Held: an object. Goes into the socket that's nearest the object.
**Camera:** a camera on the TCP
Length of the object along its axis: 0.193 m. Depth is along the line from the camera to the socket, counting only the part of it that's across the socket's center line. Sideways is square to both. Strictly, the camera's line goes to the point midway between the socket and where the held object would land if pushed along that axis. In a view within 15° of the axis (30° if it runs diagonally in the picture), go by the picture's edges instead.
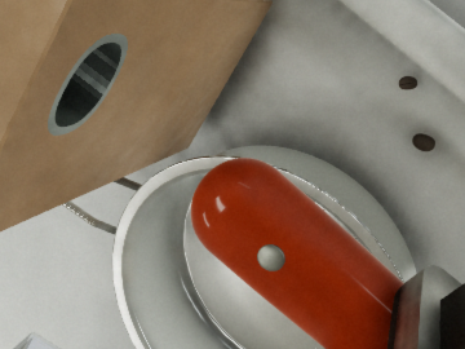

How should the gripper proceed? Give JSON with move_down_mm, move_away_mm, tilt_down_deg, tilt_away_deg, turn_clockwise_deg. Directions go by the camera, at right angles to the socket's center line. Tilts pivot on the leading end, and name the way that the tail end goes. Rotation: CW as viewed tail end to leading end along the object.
{"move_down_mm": -0.3, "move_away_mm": 4.2, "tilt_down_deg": -3, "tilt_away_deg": -11, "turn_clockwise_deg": 0}

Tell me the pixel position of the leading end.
[204, 176]

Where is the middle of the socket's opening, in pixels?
[89, 85]

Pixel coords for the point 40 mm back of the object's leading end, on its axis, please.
[383, 332]

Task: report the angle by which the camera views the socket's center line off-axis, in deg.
62.3 degrees

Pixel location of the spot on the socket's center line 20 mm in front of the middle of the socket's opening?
[170, 147]

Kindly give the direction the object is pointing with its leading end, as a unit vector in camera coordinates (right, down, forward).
[-0.76, -0.65, 0.02]

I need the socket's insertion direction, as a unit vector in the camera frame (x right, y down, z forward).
[-0.81, -0.56, 0.20]

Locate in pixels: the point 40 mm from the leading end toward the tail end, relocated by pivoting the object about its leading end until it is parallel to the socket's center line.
[402, 329]

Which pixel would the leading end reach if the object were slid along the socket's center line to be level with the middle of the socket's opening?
[79, 79]
